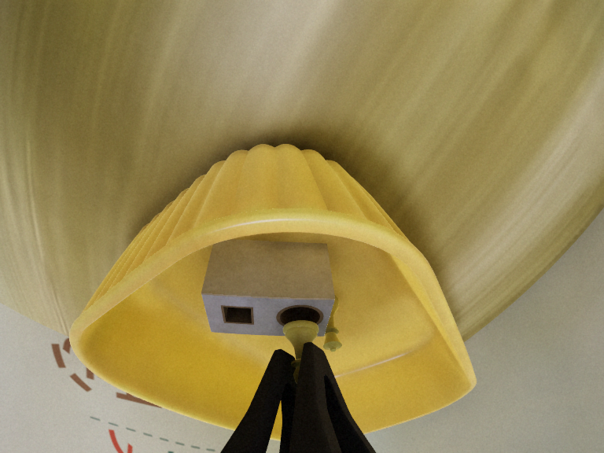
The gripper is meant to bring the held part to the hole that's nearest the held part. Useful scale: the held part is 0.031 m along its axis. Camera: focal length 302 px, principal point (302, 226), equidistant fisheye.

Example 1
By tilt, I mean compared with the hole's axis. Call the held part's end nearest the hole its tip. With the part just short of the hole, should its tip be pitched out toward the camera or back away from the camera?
Back away from the camera

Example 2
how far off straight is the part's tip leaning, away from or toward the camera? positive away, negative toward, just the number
-5°

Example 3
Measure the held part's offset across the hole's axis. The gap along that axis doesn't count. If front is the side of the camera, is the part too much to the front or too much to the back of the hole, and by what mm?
Too much to the back, 4 mm.
